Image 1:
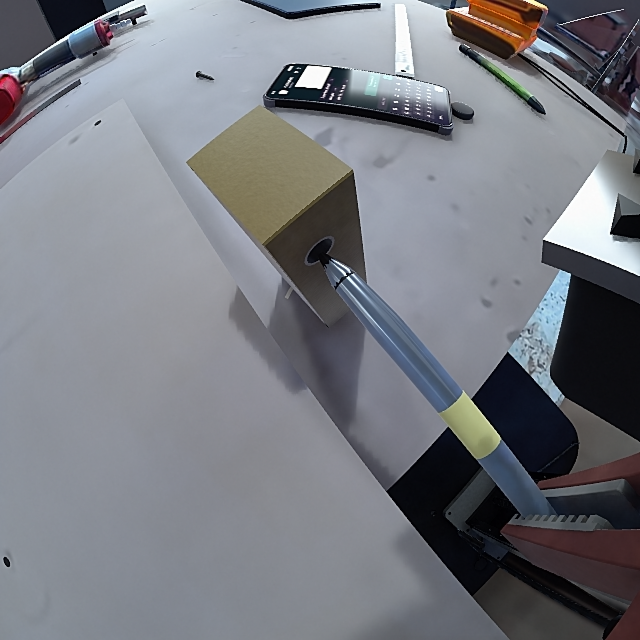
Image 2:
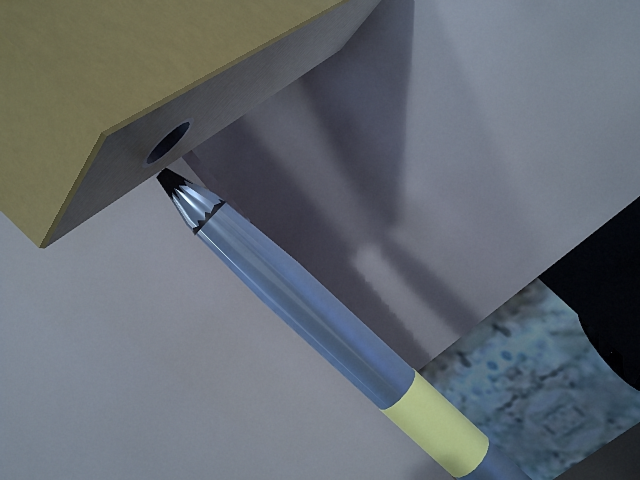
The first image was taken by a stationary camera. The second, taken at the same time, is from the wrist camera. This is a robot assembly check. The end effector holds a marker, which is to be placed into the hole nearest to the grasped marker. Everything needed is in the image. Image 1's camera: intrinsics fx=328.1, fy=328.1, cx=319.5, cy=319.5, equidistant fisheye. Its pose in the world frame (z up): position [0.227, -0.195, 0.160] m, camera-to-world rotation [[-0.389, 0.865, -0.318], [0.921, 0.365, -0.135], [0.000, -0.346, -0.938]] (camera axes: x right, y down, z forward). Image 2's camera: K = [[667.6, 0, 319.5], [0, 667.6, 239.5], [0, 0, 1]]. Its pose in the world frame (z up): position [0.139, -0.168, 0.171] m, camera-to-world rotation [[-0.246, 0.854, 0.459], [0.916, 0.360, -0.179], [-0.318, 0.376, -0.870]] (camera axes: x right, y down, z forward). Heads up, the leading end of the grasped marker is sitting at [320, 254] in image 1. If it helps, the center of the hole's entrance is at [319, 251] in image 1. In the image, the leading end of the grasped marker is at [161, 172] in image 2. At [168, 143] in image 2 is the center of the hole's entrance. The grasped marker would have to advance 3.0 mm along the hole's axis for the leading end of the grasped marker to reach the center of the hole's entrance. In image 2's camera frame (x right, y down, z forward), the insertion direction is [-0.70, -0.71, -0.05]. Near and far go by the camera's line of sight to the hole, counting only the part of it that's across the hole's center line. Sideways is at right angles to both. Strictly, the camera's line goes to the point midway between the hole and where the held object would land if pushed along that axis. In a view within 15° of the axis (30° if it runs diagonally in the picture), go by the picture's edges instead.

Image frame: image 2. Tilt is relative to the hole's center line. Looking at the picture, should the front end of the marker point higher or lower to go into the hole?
higher
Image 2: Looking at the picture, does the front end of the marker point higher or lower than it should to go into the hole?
lower
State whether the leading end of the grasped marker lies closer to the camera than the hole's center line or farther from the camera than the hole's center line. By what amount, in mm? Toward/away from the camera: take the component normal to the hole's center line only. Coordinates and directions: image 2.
closer, 2.2 mm
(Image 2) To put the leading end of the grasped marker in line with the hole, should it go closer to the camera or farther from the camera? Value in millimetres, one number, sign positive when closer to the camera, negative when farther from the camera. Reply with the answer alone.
-2.2
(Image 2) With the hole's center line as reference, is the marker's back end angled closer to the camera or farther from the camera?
farther
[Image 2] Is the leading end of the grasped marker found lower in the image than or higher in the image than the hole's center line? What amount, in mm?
lower, 4.1 mm
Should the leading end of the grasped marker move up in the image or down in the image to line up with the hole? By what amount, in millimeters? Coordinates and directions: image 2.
up, 4.1 mm
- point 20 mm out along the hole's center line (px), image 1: [368, 300]
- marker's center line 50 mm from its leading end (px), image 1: [446, 397]
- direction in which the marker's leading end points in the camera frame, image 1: [-0.64, -0.74, 0.19]
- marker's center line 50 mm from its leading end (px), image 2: [390, 383]
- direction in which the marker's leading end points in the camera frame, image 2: [-0.72, -0.68, -0.12]
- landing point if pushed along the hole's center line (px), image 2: [147, 158]
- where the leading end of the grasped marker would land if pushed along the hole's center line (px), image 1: [313, 247]
